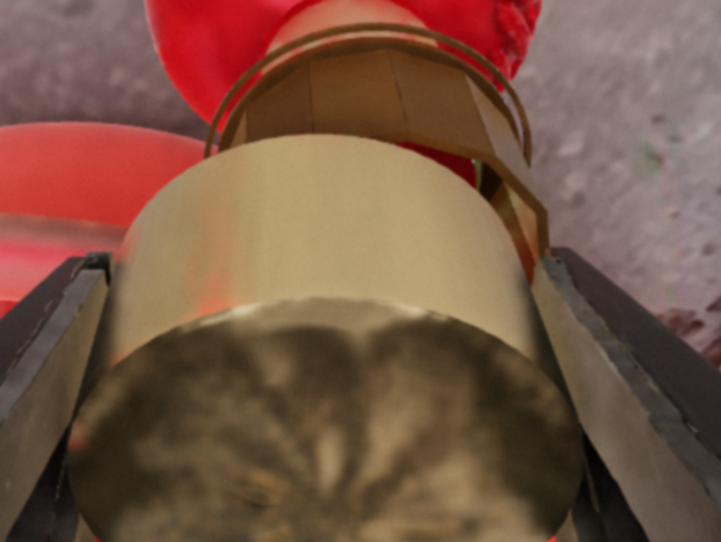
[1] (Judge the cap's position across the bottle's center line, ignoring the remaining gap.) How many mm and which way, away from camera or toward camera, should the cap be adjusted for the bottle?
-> 2.6 mm away from the camera.

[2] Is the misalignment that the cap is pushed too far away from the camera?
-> No

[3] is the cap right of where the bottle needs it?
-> no

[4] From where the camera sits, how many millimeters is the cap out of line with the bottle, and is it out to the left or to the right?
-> 8.8 mm, to the left

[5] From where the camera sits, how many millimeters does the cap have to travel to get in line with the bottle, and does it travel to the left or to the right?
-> 8.8 mm, to the right
